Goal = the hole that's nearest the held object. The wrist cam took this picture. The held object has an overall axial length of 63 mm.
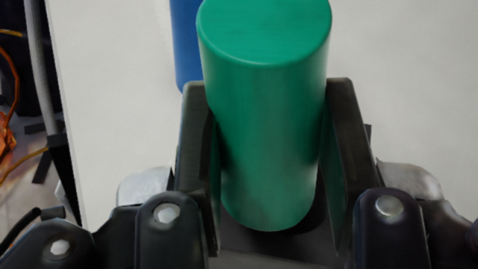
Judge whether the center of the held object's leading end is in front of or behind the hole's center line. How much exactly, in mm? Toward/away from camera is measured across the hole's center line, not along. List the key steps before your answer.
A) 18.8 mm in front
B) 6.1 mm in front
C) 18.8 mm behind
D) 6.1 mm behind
Bottom at (268, 189), hole at (282, 185)
Gap along the axis ≈ 6.0 mm
Pushed straight in, it lands at (266, 200)
Its miss has a component of 17.3 px toward the viewer
Scale that way ≈ 2.85 px/mm
Offset = 17.3 / 2.85 = 6.1 mm
=> B
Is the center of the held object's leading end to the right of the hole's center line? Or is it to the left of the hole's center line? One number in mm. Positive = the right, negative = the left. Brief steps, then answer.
Bottom at (268, 189), hole at (282, 185)
Gap along the axis ≈ 6.0 mm
Pushed straight in, it lands at (266, 200)
Its miss has a component of 13.7 px to the left
Scale that way ≈ 3.39 px/mm
Offset = 13.7 / 3.39 = 4.0 mm
=> -4.0
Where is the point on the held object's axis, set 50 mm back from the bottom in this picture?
(265, 61)
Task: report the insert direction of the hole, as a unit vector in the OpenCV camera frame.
[-0.03, 0.62, 0.78]
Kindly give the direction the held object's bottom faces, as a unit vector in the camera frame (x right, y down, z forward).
[0.05, 0.63, 0.78]
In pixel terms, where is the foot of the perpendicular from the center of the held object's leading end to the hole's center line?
(284, 174)
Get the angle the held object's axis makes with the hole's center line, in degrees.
5°
